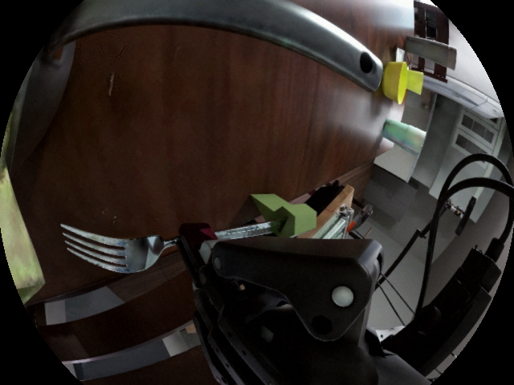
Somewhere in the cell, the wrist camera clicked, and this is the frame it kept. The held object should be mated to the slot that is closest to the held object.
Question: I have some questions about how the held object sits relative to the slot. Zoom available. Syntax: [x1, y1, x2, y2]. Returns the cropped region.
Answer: [210, 160, 310, 260]
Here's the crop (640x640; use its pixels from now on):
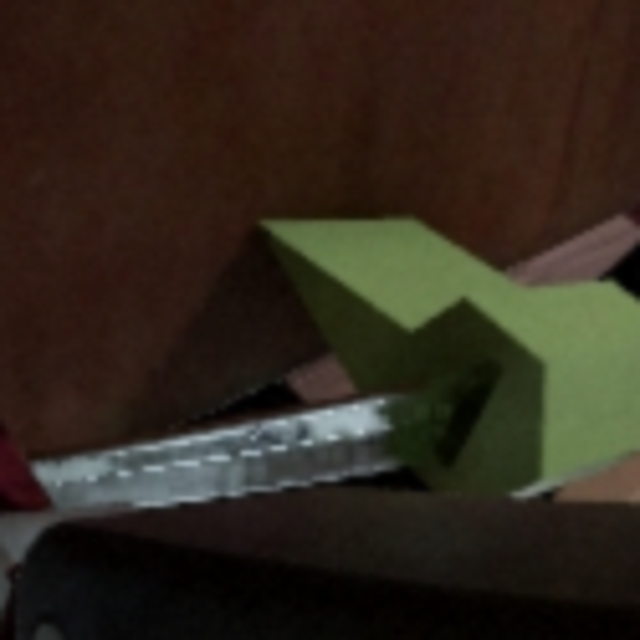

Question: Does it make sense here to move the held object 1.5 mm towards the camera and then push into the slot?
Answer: Not yet. Tilt the held object's tail end 5.1° away from the camera, pivoting on its leading end. Then make that move, and slide it straight in.

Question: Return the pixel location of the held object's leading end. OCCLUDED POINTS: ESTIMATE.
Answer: (451, 413)

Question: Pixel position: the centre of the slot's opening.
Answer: (462, 409)

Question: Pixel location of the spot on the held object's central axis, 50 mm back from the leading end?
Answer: (234, 456)

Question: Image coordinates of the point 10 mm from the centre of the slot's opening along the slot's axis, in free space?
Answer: (422, 417)

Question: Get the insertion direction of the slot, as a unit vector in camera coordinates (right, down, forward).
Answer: [0.73, -0.01, 0.68]

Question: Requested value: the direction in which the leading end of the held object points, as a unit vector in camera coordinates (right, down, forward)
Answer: [0.67, 0.02, 0.74]

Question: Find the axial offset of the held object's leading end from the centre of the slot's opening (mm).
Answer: 1.2 mm

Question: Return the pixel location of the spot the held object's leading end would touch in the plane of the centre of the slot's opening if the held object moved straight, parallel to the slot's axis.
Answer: (455, 412)

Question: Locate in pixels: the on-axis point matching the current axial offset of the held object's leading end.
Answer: (457, 410)

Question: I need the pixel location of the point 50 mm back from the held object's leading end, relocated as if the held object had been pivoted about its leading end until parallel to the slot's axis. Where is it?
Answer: (213, 461)
